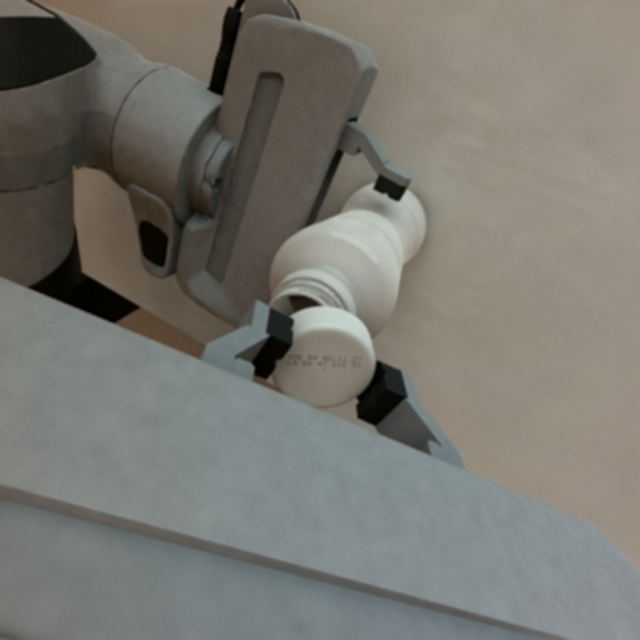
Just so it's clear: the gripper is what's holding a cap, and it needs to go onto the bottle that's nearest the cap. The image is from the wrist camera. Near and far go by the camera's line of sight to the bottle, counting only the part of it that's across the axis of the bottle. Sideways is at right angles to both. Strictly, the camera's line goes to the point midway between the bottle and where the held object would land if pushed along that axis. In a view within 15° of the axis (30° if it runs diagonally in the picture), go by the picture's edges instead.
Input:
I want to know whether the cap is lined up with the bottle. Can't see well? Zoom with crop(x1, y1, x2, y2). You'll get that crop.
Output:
crop(170, 160, 440, 430)
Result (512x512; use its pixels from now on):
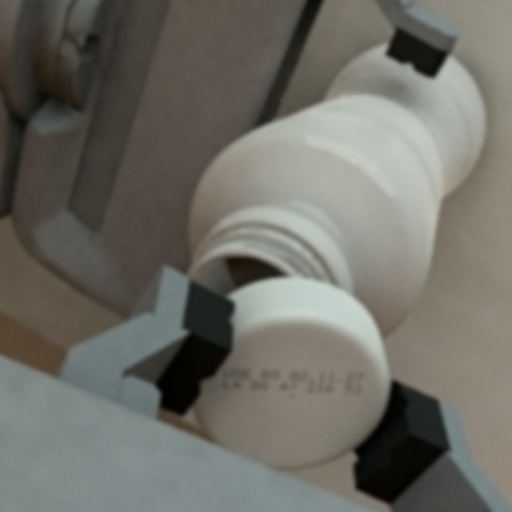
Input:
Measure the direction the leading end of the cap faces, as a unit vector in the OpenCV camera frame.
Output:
[-0.06, -0.52, 0.86]
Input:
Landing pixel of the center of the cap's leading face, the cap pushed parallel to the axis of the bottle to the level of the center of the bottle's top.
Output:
(311, 322)
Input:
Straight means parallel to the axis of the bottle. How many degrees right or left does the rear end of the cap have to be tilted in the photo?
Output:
21° left.
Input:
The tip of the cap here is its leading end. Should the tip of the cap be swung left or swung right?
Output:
It should be swung right.
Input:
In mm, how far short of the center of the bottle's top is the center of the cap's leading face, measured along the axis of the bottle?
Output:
16.1 mm
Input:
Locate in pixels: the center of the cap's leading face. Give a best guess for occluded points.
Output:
(287, 359)
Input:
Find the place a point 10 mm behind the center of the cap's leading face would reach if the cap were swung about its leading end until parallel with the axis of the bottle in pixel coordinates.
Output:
(269, 385)
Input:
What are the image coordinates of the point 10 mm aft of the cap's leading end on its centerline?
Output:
(290, 389)
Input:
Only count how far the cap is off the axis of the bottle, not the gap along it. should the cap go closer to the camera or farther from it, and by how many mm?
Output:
farther from the camera, 9.0 mm
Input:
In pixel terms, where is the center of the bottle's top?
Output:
(247, 317)
